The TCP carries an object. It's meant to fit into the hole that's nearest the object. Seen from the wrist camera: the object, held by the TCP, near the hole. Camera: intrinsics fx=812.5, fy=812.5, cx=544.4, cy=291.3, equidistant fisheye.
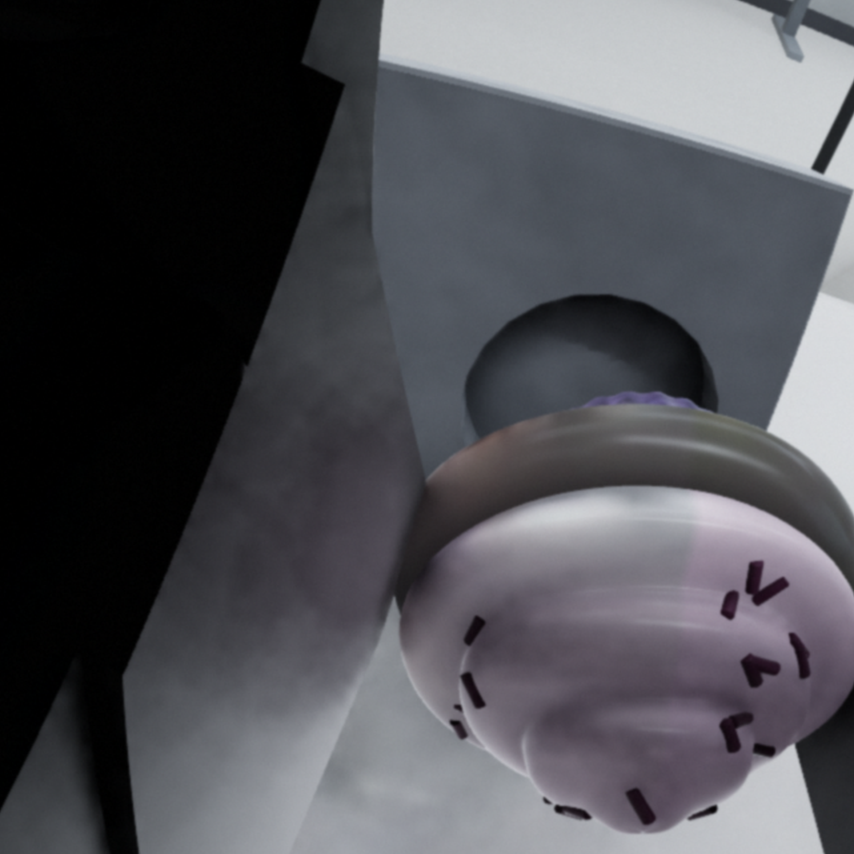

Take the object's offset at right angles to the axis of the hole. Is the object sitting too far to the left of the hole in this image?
No

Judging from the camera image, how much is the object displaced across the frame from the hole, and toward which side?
4.8 mm toward the right

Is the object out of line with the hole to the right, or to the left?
right

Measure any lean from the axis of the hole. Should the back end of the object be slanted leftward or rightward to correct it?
It should be slanted rightward.

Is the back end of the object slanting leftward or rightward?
It slants leftward.

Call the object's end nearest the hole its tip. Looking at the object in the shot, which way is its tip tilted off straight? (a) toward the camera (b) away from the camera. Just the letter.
a
